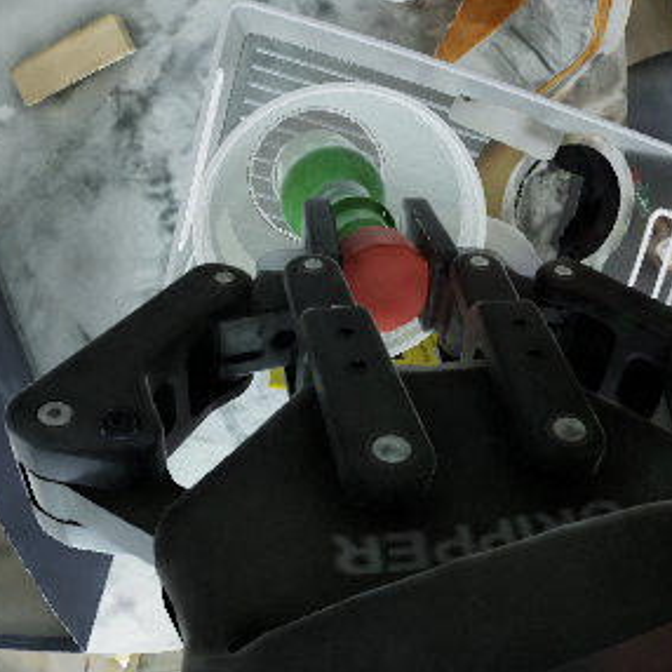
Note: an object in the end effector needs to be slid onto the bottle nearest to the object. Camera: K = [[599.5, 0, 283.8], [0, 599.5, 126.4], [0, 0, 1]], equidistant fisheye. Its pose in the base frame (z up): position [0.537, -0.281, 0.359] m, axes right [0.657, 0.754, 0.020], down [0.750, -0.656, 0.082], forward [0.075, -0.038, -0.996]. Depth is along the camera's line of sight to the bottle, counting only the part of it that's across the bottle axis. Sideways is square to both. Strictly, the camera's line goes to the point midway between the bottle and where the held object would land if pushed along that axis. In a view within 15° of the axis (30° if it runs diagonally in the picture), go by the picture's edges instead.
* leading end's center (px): (373, 268)
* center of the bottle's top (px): (363, 250)
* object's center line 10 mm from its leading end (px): (380, 283)
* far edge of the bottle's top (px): (377, 277)
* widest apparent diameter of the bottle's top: 66 px
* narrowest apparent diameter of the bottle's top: 61 px
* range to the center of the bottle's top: 18.7 cm
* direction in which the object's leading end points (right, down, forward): [-0.04, -0.13, 0.99]
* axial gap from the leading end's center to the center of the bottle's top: 32.0 mm
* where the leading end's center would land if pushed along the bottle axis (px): (356, 236)
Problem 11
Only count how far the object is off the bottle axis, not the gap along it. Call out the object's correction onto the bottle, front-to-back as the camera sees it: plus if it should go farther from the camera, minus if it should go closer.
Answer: +5.1 mm
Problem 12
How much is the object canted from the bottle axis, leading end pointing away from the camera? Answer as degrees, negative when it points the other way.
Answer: -3
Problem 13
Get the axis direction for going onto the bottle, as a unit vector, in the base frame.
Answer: [0.00, 0.00, -1.00]
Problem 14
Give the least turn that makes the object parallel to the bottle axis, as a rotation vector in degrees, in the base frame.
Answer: [-1, -3, 0]
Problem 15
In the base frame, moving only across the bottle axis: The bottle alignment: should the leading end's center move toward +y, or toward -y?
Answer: -y
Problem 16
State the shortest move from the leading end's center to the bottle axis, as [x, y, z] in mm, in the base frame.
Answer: [4.9, -1.2, 0.0]
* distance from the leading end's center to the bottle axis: 5.1 mm
